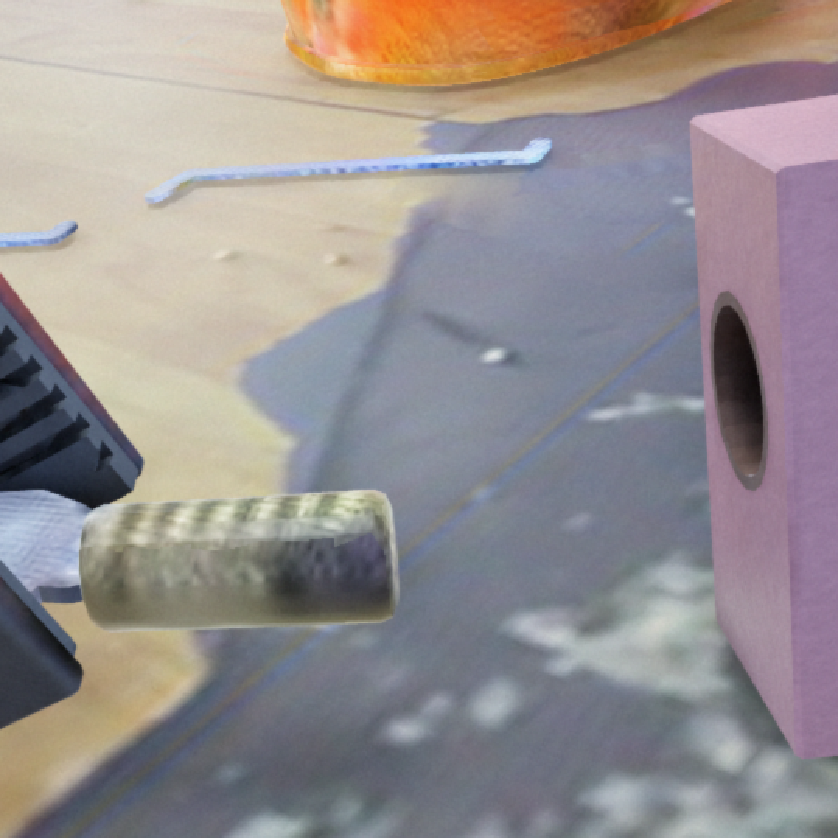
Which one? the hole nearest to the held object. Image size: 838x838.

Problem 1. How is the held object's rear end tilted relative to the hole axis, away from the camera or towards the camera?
away

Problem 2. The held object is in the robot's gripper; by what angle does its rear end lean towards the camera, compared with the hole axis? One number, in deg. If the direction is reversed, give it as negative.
-5

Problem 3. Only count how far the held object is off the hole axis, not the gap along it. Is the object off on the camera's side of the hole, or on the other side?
the camera's side

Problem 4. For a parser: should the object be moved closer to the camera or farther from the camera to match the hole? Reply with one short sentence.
It should be moved farther from the camera.

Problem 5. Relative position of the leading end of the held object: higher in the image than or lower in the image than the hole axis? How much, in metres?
lower, 0.011 m

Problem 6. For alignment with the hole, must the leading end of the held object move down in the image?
no
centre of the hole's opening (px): x=737, y=391
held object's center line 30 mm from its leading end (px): x=86, y=569
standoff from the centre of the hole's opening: 0.034 m
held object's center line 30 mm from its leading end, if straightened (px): x=81, y=595
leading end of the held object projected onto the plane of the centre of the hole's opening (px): x=759, y=508
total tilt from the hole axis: 7°
